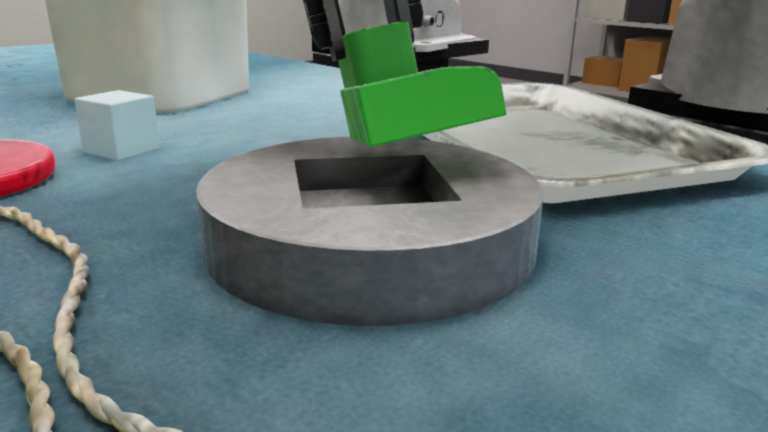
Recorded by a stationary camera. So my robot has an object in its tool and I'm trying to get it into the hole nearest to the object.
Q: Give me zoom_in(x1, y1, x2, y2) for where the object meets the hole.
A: zoom_in(220, 0, 650, 430)
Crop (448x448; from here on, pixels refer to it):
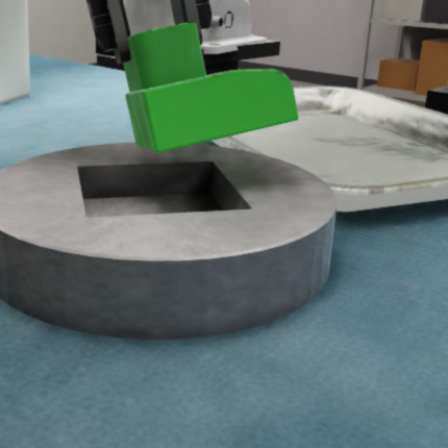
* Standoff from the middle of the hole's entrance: 18.2 mm
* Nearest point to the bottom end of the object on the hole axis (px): (157, 145)
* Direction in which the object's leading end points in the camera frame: [0.21, 0.95, 0.21]
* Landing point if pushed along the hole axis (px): (209, 171)
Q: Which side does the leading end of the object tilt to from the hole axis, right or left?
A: Right
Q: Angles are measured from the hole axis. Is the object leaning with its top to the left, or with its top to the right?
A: Top to the left
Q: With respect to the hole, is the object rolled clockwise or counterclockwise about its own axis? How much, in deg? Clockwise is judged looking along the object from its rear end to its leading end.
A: 1 deg counterclockwise
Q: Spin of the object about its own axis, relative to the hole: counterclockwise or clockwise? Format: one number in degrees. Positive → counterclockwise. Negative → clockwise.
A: +1
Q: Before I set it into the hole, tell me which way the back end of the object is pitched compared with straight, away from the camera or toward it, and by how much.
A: Away from the camera by 9°
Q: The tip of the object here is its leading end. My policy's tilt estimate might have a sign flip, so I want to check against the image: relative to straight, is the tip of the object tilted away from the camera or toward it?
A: The tip is tilted toward the camera.
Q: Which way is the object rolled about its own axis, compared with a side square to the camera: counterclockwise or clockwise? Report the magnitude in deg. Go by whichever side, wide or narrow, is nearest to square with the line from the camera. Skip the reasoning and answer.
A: 13 deg counterclockwise
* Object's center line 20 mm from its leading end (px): (202, 90)
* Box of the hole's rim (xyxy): [77, 161, 252, 217]
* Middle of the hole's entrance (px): (157, 185)
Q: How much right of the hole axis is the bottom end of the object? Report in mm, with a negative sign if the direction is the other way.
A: +23.7
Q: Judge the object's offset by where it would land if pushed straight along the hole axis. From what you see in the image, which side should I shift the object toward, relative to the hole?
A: The left
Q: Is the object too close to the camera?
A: No.
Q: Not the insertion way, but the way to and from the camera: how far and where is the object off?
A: 24.2 mm too far from the camera
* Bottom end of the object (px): (210, 133)
